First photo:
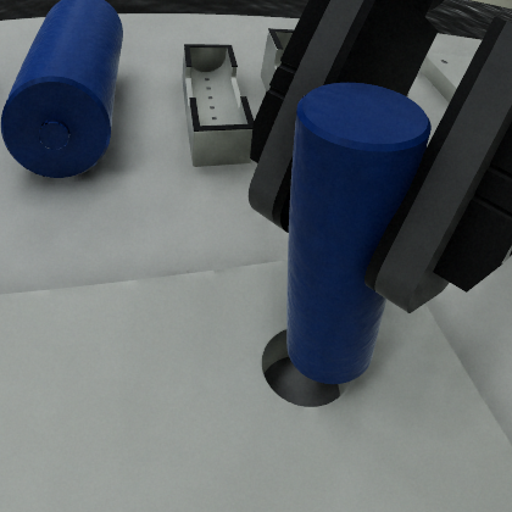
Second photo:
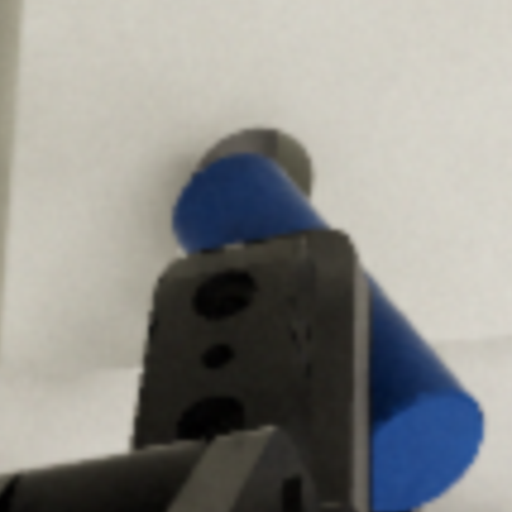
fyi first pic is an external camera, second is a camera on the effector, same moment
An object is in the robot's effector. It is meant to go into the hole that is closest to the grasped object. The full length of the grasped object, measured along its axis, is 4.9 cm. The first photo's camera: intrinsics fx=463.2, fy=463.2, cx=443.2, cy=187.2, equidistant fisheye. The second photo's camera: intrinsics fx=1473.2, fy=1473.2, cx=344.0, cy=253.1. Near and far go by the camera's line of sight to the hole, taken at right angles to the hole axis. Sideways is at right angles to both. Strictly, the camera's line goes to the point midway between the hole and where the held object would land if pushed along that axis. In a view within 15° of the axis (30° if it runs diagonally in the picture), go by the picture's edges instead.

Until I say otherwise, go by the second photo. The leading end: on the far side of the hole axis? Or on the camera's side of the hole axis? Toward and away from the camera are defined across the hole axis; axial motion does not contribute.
Camera's side
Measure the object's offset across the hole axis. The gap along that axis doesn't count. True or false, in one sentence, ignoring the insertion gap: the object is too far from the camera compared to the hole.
False, it is not too far from the camera.
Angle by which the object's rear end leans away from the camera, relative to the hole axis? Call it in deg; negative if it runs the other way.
7
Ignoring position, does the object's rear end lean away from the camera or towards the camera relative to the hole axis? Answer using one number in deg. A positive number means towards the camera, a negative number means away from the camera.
-7
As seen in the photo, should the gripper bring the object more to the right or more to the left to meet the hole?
It should bring it more to the right.
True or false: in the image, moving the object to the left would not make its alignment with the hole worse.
False
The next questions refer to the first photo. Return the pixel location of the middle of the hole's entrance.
[307, 364]
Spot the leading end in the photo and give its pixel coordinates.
[330, 348]
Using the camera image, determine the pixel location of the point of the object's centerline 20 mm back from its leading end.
[339, 277]
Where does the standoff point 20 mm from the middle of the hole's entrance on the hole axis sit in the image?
[323, 306]
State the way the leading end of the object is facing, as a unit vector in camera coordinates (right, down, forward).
[-0.24, 0.79, 0.56]
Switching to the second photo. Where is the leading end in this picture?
[230, 207]
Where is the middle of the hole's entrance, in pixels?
[252, 189]
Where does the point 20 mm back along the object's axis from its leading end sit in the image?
[299, 297]
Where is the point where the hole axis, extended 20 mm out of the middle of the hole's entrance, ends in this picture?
[312, 262]
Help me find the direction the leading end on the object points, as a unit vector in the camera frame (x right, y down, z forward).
[-0.45, -0.54, 0.72]
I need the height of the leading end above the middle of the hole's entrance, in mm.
3.8
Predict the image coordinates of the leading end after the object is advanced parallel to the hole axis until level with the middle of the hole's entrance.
[220, 194]
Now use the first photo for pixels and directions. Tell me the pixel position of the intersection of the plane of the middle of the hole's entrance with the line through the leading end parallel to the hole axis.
[326, 357]
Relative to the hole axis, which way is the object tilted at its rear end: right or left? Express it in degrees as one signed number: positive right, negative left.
-6
